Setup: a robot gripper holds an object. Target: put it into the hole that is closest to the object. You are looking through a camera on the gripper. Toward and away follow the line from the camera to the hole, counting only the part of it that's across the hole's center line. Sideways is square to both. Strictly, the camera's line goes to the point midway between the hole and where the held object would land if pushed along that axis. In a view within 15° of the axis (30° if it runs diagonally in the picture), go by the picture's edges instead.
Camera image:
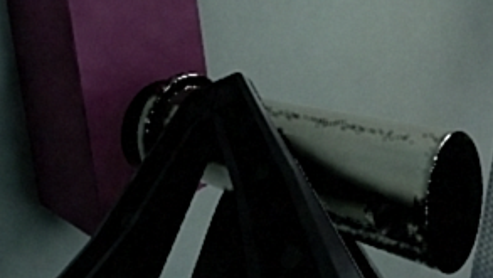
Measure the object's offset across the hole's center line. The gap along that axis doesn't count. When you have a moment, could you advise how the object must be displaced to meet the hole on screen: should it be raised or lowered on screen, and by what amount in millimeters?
Lowered, 1 mm
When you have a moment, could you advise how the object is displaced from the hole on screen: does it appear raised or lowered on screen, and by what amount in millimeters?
Raised, 1 mm
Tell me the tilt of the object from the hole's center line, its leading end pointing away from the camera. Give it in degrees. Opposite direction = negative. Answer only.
0
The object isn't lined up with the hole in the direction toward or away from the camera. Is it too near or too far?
Too near
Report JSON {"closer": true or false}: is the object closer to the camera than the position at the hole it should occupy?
{"closer": true}
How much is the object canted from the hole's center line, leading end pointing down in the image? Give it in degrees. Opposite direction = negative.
0
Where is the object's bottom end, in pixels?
[181, 127]
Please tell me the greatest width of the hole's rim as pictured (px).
99
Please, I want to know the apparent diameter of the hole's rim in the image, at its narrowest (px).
74
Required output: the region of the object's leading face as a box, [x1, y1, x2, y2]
[136, 72, 221, 183]
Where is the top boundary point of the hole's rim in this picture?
[175, 81]
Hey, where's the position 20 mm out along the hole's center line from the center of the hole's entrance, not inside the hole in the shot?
[208, 140]
